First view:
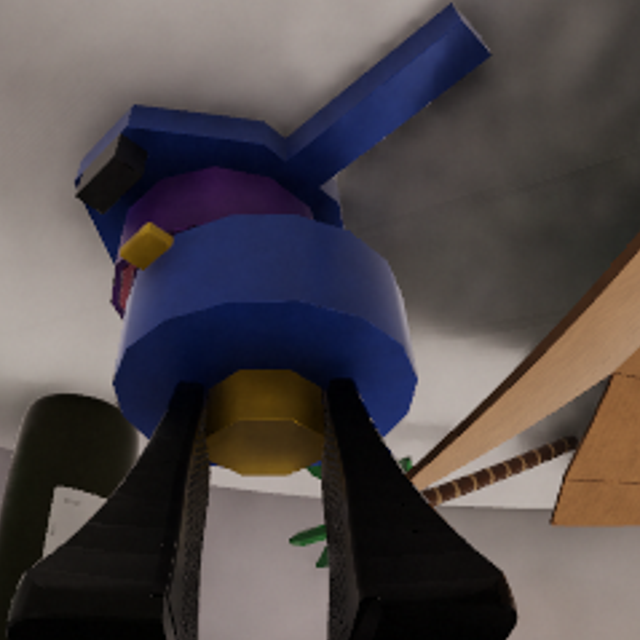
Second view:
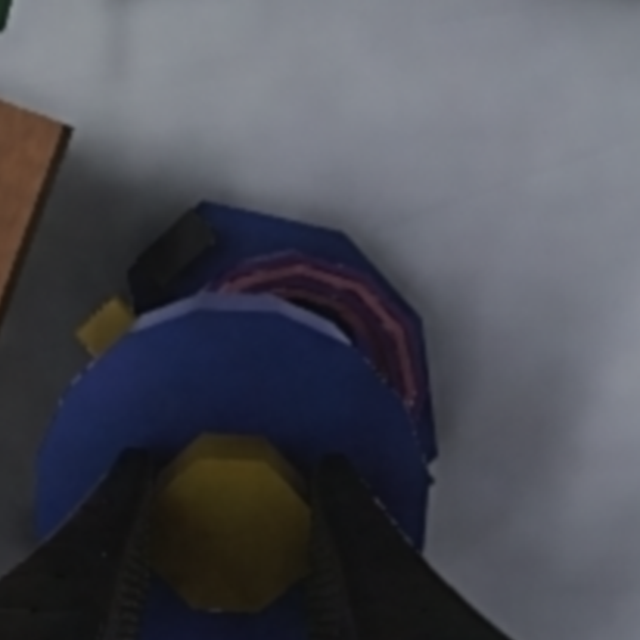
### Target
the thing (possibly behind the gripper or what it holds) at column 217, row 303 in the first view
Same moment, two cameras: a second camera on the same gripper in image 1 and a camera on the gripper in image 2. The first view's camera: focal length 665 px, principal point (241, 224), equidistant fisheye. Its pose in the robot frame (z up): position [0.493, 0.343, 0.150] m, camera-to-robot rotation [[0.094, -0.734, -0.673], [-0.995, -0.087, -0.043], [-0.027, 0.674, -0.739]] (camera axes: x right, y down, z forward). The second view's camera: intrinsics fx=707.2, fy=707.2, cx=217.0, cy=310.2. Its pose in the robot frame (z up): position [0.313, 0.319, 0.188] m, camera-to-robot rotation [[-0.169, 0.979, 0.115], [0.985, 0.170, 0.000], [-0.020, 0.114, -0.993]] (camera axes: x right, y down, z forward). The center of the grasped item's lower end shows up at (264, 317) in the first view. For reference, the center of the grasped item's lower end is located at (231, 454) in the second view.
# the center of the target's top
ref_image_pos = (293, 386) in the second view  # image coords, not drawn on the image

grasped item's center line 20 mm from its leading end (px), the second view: (230, 490)
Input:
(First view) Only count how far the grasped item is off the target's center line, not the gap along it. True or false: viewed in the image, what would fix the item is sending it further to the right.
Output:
False
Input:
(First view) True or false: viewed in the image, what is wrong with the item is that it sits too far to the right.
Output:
True
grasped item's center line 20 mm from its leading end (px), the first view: (265, 379)
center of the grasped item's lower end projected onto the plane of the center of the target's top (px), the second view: (231, 434)
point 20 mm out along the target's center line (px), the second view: (301, 407)
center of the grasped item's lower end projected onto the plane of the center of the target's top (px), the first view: (265, 274)
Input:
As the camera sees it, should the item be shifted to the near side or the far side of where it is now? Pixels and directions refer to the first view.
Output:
the far side
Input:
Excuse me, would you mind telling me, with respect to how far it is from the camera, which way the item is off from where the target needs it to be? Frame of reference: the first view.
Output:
Too near the camera
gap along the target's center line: 15 mm
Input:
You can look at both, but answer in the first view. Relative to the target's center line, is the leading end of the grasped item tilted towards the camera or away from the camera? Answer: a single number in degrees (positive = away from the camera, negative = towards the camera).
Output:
+1
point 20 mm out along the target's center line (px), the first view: (213, 359)
